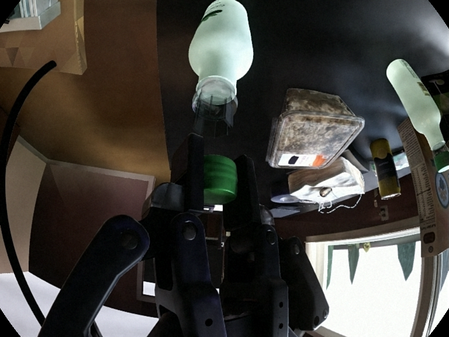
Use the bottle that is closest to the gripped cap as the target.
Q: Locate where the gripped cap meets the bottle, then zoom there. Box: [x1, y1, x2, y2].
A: [130, 100, 250, 220]
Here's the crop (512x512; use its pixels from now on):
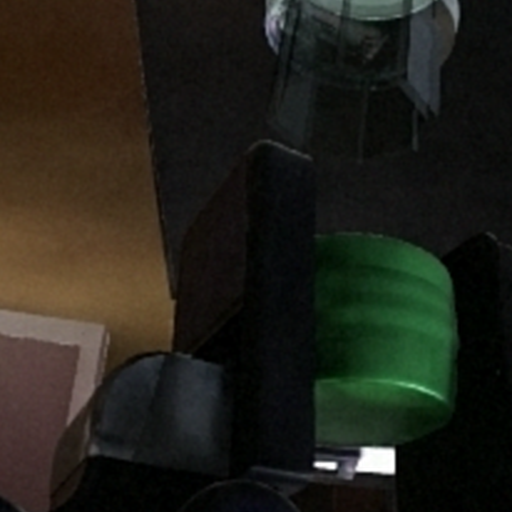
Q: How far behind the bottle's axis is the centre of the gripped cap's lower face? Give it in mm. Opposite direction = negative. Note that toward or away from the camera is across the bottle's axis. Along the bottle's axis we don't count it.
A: 11.2
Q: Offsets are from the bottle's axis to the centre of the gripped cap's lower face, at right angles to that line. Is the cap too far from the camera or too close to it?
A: Too far from the camera, by 11.2 mm.
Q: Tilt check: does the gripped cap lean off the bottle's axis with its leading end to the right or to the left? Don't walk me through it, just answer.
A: Left
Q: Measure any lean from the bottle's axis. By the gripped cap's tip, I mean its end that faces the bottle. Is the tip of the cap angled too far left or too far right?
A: Too far left
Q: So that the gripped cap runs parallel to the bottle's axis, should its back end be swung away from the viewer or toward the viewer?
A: Away
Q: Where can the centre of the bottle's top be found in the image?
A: (350, 118)
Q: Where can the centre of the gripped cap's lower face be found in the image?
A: (349, 284)
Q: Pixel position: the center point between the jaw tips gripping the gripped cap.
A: (359, 237)
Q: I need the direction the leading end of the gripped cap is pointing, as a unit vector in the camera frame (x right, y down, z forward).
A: [-0.01, -0.89, 0.47]
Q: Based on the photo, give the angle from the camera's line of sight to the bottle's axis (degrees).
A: 55
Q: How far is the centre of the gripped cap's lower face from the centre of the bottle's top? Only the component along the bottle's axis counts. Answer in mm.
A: 16.8 mm
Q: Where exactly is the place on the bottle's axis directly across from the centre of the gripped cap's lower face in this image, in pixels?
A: (337, 243)
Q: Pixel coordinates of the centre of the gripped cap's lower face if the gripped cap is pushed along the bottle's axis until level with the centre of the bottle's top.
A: (360, 167)
